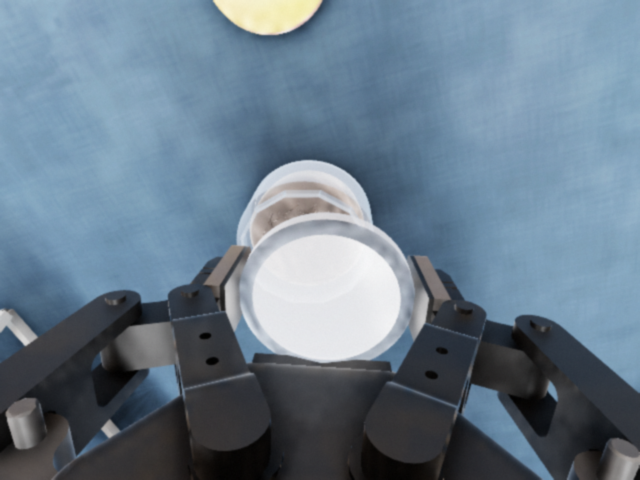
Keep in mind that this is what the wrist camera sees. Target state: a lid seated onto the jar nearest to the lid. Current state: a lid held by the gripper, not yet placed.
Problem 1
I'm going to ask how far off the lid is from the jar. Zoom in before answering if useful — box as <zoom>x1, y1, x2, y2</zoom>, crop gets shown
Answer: <zoom>160, 40, 520, 400</zoom>
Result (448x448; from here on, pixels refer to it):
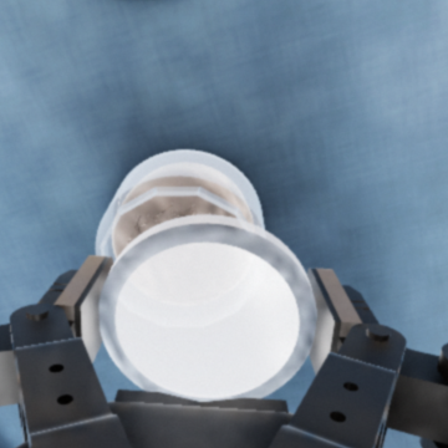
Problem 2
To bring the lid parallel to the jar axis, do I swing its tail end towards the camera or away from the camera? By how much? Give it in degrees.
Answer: Away, 4°
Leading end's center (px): [207, 312]
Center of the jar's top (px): [180, 264]
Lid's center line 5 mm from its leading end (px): [206, 322]
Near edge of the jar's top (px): [187, 189]
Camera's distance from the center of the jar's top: 17.0 cm
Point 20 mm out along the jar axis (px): [174, 298]
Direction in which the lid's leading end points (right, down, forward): [0.05, -0.42, 0.91]
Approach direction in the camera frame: [0.05, -0.49, 0.87]
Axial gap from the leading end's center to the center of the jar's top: 26.4 mm
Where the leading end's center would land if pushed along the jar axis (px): [210, 266]
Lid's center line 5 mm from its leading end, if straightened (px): [206, 323]
